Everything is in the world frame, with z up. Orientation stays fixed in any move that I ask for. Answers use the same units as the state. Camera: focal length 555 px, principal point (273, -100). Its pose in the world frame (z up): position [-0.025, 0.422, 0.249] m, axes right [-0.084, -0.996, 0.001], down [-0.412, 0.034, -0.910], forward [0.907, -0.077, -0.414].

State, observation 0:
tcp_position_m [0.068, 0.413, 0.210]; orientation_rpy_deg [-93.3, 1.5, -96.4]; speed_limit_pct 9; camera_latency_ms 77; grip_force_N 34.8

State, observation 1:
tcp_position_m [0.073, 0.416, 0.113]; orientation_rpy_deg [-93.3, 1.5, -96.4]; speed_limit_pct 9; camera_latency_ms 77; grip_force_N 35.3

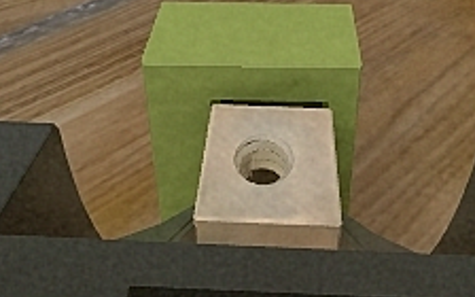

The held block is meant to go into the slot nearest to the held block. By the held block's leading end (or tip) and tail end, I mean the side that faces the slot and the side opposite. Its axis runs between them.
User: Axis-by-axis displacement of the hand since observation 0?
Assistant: [0.005, 0.003, -0.097]

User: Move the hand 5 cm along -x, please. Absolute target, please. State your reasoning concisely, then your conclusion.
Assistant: Now at [0.073, 0.416, 0.113]
Move by [-0.050, 0.000, 0.000]
x: 0.073 - 0.050 = 0.023
y: 0.416 + 0.000 = 0.416
z: 0.113 + 0.000 = 0.113
Answer: [0.023, 0.416, 0.113]

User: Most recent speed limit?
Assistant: 9%

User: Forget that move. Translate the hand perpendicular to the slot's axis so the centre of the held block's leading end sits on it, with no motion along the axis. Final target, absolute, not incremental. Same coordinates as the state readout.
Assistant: [0.073, 0.416, 0.107]
